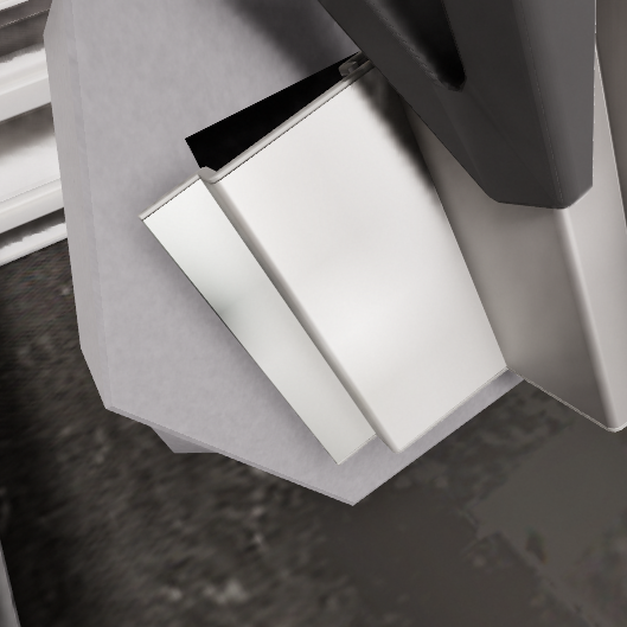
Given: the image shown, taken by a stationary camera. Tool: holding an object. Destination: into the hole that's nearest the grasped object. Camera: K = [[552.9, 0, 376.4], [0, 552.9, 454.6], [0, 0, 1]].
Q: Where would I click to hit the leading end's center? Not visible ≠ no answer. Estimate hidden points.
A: x=364, y=279
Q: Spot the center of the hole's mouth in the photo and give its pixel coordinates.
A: x=378, y=244
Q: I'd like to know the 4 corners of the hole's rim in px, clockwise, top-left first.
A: x=184, y=138, x=434, y=13, x=503, y=311, x=334, y=428
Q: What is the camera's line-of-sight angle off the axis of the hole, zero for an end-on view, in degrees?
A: 32 deg
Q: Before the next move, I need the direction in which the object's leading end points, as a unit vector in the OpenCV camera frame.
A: [-0.43, -0.49, 0.76]
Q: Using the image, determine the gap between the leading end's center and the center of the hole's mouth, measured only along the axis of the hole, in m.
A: 0.009 m
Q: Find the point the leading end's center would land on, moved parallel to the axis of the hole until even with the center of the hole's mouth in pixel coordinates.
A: x=341, y=272
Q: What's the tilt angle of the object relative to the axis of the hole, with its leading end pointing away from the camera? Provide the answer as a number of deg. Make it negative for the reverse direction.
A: 4
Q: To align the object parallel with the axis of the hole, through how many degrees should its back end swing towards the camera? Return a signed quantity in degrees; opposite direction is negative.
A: -4
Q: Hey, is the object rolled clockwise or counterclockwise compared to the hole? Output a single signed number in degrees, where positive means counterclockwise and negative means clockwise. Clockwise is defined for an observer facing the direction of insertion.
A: 8
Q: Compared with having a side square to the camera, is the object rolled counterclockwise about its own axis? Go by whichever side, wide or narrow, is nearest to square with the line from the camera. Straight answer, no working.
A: no
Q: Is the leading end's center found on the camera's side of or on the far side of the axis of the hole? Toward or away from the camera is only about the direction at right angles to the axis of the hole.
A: camera's side
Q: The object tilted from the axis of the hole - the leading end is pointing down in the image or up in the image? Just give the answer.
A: up
